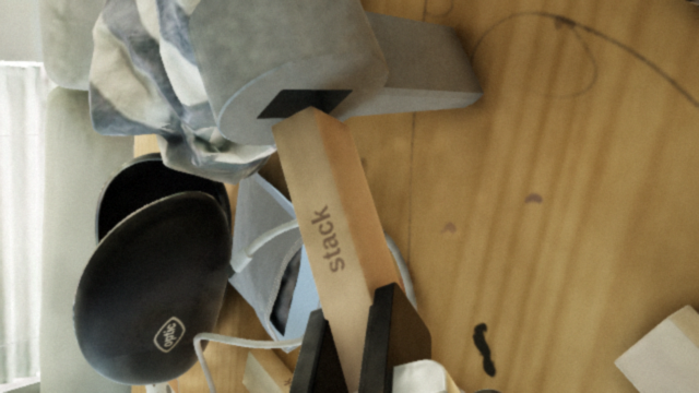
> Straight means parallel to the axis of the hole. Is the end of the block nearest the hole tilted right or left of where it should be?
right

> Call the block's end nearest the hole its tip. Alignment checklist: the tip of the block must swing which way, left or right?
left

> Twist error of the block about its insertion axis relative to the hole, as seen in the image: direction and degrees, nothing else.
clockwise 26.8°

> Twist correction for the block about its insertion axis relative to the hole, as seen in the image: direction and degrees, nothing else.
counterclockwise 26.8°

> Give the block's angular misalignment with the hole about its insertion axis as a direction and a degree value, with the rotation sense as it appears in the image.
clockwise 26.8 deg

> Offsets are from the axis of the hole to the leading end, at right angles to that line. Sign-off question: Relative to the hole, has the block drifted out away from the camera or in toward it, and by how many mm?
Out away from the camera, 8.6 mm

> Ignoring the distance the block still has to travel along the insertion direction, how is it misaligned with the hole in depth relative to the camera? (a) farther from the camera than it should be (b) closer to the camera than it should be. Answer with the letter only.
a
